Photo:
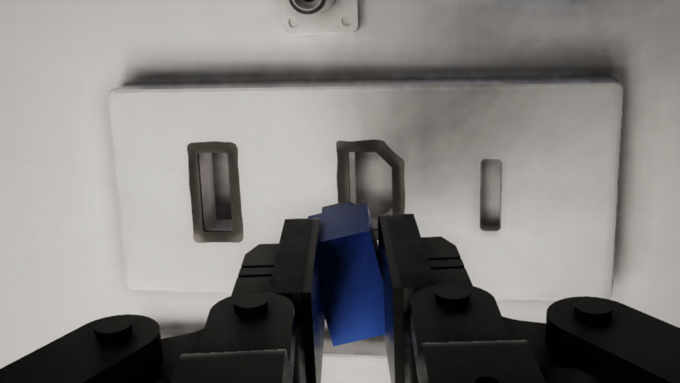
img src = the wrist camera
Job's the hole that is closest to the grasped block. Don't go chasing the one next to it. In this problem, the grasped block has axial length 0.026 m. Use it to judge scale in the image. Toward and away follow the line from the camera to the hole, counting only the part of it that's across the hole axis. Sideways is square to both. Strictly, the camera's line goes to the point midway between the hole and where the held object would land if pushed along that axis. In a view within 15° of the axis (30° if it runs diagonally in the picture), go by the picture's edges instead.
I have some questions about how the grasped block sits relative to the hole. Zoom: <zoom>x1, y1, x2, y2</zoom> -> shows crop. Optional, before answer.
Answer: <zoom>220, 70, 460, 310</zoom>
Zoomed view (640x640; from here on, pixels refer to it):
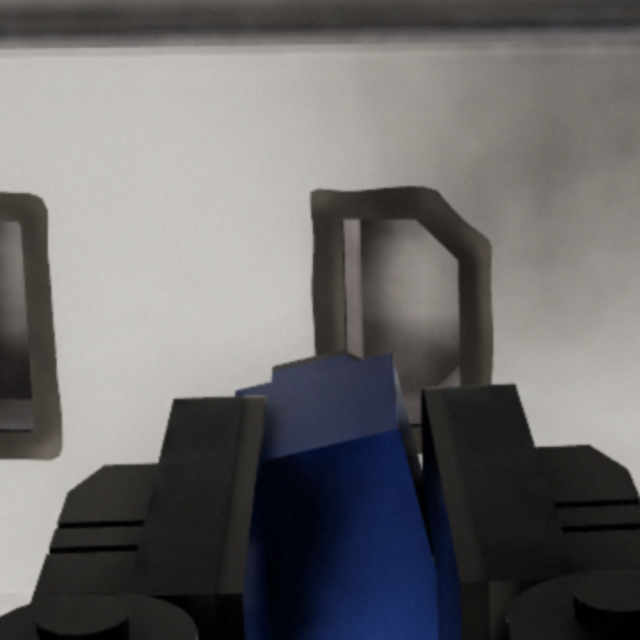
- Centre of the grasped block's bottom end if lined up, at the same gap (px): (379, 373)
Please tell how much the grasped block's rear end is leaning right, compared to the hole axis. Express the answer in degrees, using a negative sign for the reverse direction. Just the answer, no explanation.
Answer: 9
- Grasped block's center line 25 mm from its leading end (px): (349, 579)
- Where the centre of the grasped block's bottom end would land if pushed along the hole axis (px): (370, 394)
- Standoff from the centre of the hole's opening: 0.016 m
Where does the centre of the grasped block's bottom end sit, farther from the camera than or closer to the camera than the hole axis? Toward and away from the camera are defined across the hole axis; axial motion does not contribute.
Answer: Farther
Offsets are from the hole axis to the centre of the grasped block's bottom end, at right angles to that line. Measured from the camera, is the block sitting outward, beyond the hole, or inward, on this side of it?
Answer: Outward
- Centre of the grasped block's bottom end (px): (345, 448)
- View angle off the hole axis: 15 deg
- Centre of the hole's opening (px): (401, 325)
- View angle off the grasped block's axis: 21 deg
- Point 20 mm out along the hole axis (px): (372, 388)
